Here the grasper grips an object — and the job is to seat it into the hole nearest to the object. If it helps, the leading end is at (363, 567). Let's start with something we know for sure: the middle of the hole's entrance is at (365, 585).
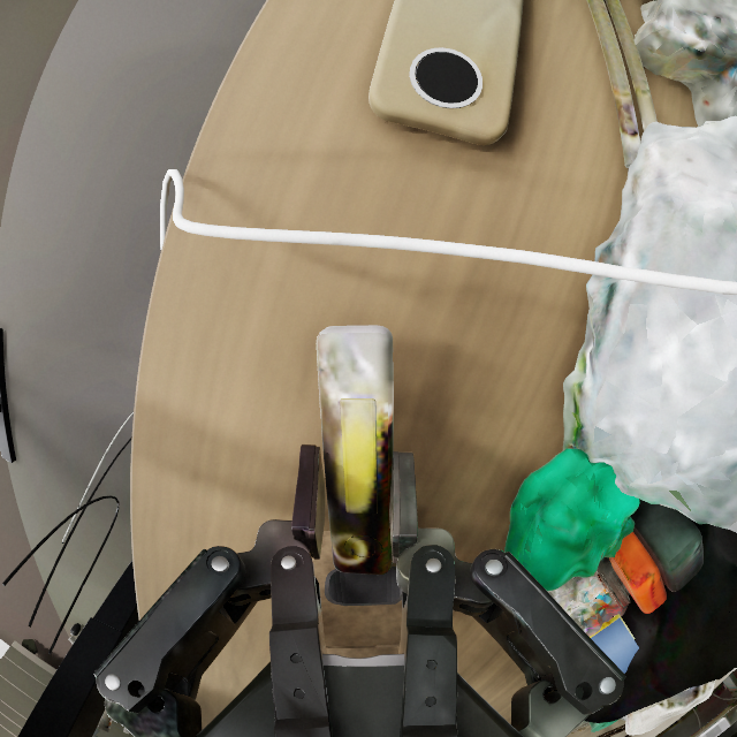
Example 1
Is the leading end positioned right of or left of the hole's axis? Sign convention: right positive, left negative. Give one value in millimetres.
0

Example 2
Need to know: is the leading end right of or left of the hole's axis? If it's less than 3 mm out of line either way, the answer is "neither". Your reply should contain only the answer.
neither

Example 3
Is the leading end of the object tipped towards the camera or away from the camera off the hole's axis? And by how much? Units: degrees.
1 deg towards

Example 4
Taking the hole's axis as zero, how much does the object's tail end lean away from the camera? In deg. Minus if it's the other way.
+1

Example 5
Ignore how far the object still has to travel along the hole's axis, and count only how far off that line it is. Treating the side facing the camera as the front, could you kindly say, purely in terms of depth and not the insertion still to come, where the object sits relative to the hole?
Behind it

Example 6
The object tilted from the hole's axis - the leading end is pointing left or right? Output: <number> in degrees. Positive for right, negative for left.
-1
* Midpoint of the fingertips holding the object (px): (358, 458)
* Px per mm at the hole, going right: 2.4
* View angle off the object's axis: 46 deg
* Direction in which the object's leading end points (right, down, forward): [0.02, 0.97, 0.23]
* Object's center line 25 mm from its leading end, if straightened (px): (360, 524)
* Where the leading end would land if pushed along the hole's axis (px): (363, 570)
